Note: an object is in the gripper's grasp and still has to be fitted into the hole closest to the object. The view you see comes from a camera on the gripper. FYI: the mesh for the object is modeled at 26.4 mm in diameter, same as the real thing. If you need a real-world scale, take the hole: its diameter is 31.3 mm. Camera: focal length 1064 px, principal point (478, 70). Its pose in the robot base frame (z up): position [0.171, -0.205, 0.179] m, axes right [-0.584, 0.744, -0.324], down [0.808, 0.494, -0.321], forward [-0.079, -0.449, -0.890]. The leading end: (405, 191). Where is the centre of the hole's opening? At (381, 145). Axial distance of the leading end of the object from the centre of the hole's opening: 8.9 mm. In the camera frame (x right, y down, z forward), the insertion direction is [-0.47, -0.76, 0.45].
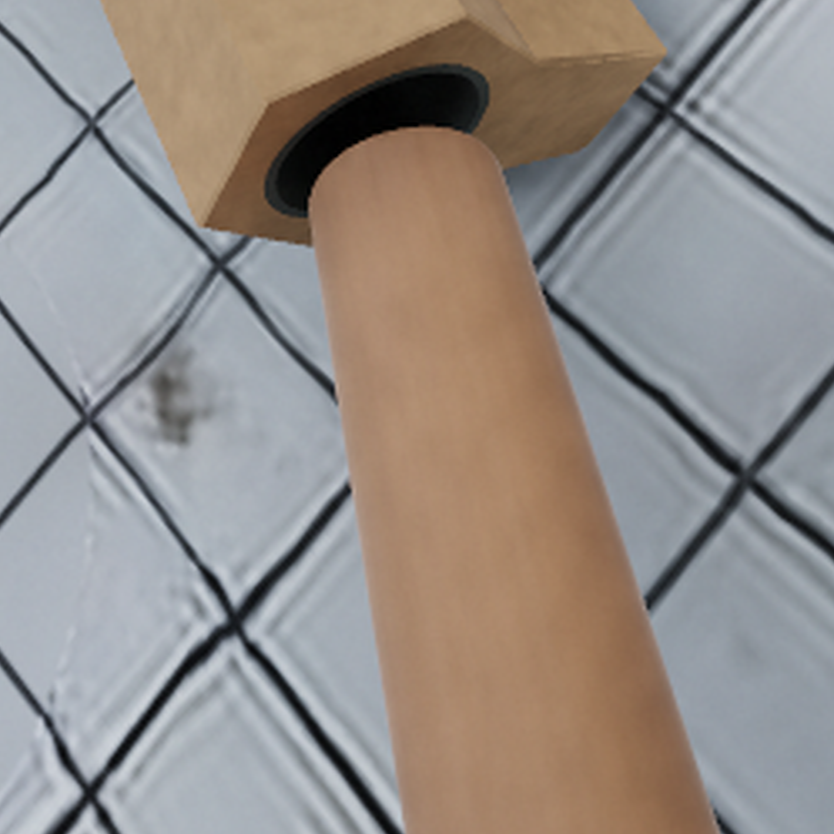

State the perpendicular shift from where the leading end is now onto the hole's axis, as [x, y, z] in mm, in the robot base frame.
[0.4, -0.2, -2.1]
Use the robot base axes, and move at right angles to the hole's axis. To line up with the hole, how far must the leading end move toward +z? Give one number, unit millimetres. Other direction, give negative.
-2
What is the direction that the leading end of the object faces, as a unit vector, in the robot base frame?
[-0.47, -0.82, -0.32]
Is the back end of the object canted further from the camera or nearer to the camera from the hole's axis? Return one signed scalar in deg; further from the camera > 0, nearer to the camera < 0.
-16.9
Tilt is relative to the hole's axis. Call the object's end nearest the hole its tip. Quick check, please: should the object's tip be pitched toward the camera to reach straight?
Yes
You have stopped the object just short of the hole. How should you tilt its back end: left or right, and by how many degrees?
Right, 11.7°
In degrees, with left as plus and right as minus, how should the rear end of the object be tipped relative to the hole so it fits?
-11.7°
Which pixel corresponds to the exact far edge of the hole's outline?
(402, 183)
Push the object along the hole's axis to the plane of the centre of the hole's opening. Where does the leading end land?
(377, 139)
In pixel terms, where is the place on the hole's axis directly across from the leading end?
(409, 196)
